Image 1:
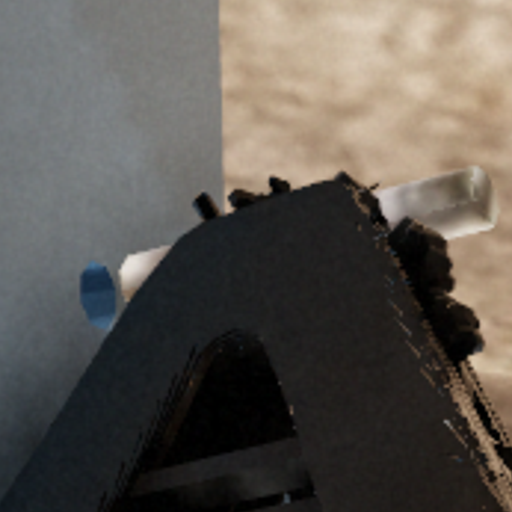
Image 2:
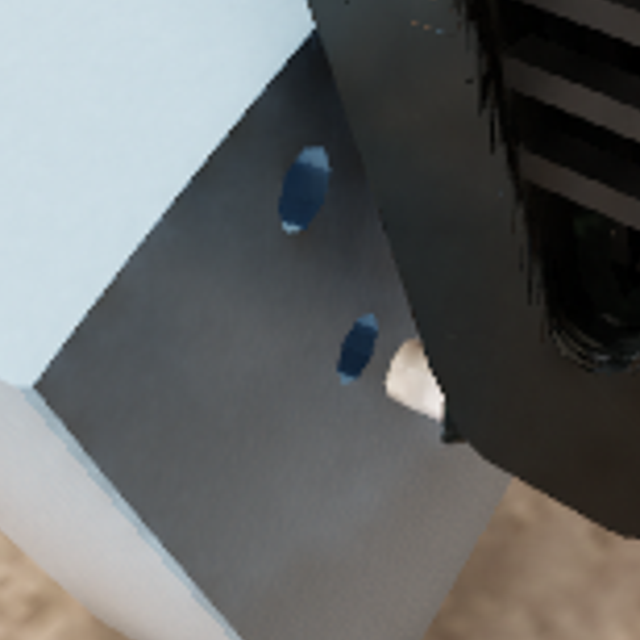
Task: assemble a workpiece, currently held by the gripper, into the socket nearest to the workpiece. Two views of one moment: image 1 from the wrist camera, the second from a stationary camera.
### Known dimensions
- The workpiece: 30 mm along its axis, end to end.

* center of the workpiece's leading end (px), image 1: [132, 285]
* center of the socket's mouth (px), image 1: [98, 295]
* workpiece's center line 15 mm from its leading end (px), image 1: [303, 242]
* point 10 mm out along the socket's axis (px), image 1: [208, 276]
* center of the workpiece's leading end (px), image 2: [399, 365]
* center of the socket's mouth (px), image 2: [358, 349]
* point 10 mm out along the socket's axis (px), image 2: [481, 400]
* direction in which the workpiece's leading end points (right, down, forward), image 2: [-0.86, -0.42, 0.30]
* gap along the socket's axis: 3 mm
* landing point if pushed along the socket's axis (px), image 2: [359, 349]
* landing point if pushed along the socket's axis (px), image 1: [97, 291]
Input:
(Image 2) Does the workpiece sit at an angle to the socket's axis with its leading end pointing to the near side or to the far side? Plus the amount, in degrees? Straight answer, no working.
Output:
4° to the near side
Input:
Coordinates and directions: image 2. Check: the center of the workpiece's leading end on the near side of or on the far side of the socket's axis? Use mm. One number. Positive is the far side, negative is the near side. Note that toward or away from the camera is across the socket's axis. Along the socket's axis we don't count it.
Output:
0
